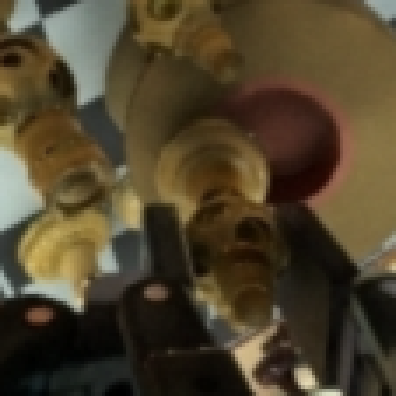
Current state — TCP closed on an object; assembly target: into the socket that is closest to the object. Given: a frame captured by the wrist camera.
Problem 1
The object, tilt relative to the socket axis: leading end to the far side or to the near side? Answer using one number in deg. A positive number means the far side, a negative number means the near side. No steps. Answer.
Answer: 3

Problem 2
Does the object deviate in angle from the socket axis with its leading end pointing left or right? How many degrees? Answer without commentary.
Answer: Left, 9 degrees
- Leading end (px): (210, 169)
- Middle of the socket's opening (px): (275, 148)
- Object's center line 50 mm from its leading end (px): (241, 263)
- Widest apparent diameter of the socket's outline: 130 px
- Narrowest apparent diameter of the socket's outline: 117 px
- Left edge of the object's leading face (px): (153, 171)
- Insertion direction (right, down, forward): [0.17, -0.38, 0.91]
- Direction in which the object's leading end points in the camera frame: [0.01, -0.33, 0.94]
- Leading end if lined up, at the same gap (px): (276, 163)
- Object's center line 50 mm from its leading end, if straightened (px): (199, 274)
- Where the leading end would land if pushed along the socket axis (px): (211, 154)
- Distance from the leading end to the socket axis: 0.017 m
